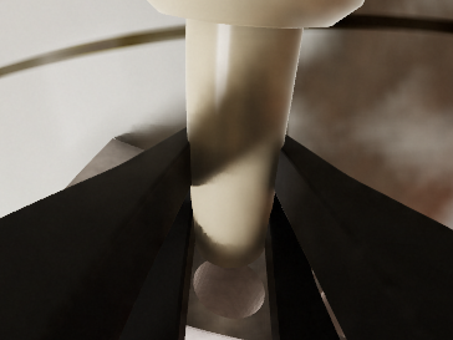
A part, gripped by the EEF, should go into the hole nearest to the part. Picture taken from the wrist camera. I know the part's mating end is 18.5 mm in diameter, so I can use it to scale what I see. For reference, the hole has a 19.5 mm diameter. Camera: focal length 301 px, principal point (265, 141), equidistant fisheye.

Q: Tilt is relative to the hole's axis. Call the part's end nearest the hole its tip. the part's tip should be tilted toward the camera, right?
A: yes
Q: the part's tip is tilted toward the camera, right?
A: no
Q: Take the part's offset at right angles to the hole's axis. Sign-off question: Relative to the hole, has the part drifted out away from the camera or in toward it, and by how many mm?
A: Out away from the camera, 3.9 mm
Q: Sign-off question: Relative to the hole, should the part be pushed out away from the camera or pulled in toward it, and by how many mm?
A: In toward the camera, 3.9 mm
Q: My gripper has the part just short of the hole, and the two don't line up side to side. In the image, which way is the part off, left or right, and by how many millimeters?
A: Left, 4.8 mm
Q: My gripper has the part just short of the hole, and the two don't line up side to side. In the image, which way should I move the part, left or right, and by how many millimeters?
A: Right, 4.8 mm
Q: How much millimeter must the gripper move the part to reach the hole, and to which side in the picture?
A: 4.8 mm to the right
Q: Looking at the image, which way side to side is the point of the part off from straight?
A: Right
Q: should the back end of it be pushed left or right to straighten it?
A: right
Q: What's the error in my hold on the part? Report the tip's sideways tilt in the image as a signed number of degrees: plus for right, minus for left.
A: 13°
